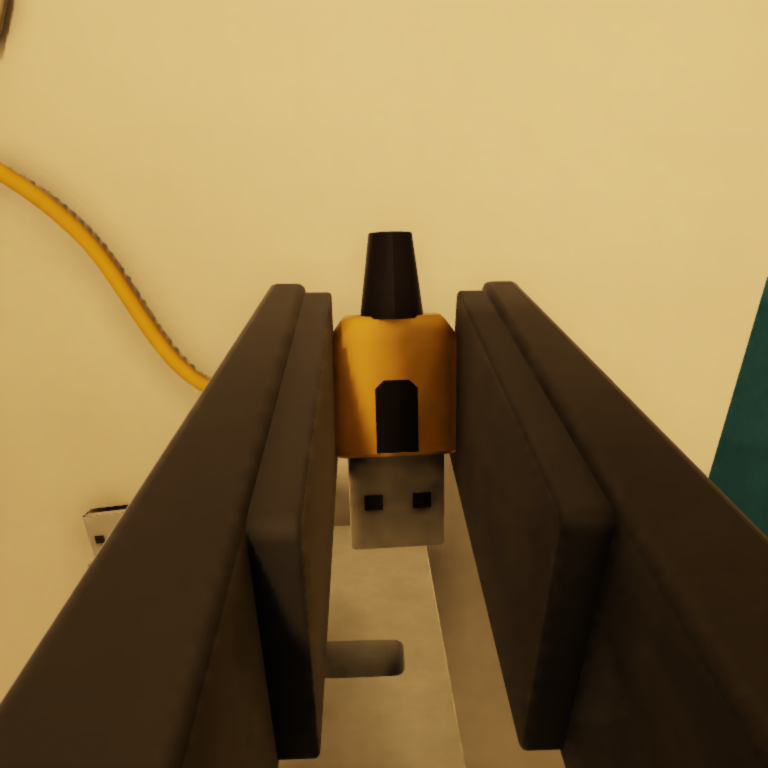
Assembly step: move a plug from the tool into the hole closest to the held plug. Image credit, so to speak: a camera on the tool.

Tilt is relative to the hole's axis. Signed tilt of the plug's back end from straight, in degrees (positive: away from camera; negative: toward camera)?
+6°

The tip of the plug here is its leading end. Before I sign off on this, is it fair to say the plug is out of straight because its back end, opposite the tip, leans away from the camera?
Yes

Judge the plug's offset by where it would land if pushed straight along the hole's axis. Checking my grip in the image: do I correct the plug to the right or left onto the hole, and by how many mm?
Left, 6.8 mm

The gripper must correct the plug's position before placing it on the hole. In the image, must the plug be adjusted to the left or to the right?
To the left

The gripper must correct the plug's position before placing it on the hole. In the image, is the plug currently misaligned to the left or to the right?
To the right

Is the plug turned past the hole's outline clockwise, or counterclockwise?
counterclockwise

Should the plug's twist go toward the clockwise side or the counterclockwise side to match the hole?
clockwise

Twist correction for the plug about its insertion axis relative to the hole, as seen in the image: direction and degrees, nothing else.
clockwise 3°

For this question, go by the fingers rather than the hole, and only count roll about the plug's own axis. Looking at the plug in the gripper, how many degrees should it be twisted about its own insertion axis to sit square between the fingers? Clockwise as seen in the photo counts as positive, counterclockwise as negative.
3°

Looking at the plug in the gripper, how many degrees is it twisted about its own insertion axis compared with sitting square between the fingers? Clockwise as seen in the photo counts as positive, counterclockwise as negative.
-3°

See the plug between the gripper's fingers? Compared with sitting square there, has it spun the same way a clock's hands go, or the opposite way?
It has spun the opposite way to a clock's hands, by 3°.

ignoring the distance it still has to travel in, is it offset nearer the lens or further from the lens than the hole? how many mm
nearer the lens, 18.2 mm
